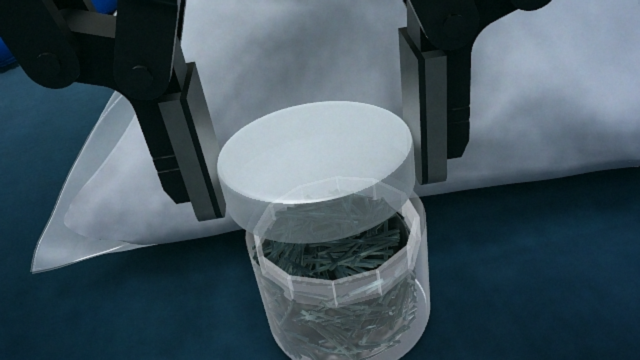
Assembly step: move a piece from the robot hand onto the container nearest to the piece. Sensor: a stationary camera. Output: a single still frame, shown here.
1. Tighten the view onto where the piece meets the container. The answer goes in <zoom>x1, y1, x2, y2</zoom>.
<zoom>150, 0, 500, 350</zoom>
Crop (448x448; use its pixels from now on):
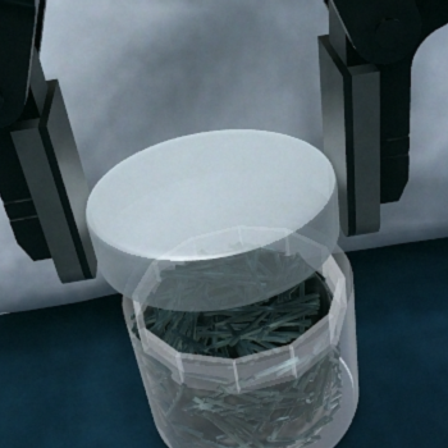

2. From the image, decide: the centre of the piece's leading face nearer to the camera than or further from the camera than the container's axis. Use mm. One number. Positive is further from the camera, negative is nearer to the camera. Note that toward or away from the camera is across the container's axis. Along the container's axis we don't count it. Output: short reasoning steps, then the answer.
Bottom at [216, 232], container at [236, 286]
Gap along the axis ≈ 10.7 mm
Pushed straight on, it lands at [223, 269]
Its miss has a component of 18.7 px further from the camera
Scale that way ≈ 2.72 px/mm
Offset = 18.7 / 2.72 = 6.9 mm
Answer: +6.9
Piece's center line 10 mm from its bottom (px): [210, 194]
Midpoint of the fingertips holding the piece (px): [214, 223]
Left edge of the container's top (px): [132, 304]
